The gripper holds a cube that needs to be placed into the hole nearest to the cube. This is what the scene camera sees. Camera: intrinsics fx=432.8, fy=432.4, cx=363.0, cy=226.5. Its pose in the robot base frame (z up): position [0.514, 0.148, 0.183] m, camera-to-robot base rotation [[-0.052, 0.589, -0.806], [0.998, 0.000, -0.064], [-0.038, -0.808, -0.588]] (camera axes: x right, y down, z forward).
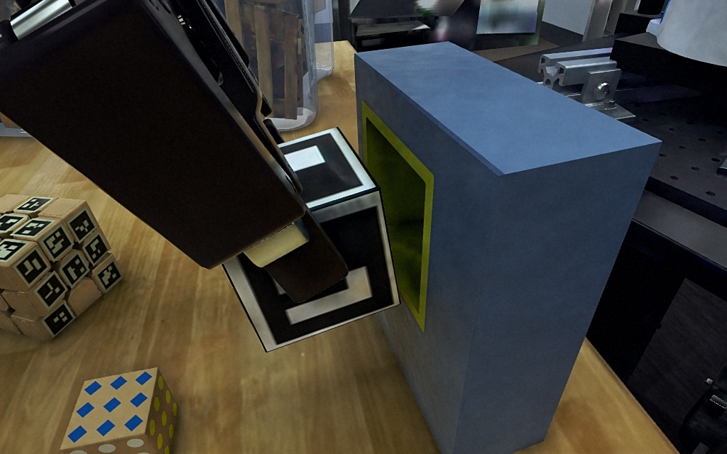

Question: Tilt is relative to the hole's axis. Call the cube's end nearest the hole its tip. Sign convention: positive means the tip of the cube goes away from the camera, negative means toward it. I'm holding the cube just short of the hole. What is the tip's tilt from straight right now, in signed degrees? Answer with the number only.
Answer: -5.3

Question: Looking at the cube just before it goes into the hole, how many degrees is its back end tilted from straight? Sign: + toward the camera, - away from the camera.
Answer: -5.3°

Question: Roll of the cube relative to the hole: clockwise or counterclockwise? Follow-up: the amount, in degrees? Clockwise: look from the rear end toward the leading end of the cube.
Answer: counterclockwise, 1.1 degrees

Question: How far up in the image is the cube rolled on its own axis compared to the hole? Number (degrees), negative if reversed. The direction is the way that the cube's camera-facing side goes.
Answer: 1.1

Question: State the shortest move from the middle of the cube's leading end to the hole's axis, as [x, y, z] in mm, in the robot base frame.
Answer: [7.0, 2.7, 3.2]

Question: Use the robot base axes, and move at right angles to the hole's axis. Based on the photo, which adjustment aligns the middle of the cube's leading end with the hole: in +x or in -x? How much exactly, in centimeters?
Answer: +x, 0.70 cm

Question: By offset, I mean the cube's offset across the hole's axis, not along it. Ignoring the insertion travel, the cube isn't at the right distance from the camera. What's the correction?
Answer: Bring it closer to the camera.

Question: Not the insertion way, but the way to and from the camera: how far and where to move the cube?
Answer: 7.9 mm closer to the camera

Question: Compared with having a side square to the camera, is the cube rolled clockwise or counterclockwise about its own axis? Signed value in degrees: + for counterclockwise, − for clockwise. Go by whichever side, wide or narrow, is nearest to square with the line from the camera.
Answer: -35.4

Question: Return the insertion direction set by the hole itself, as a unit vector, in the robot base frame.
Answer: [-0.36, 0.93, 0.00]

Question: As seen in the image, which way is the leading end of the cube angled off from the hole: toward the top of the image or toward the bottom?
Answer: top

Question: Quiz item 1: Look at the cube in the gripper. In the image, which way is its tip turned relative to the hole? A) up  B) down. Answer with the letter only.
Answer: A

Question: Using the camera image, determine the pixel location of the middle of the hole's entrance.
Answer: (391, 212)

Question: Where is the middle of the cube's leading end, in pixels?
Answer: (369, 212)

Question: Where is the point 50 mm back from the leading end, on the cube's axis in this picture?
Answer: (251, 250)

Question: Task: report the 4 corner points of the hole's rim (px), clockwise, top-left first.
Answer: (365, 115), (425, 182), (418, 314), (370, 230)

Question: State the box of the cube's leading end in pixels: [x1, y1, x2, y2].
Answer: [338, 125, 402, 304]

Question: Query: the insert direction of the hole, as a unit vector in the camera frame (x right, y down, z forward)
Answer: [0.95, -0.21, 0.23]

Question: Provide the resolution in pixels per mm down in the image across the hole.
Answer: 2.5

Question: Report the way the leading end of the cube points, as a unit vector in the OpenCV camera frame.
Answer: [0.94, -0.31, 0.14]

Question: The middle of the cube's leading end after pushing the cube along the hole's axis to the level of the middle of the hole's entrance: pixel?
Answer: (385, 209)

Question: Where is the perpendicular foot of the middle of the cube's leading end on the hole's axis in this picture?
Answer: (375, 215)
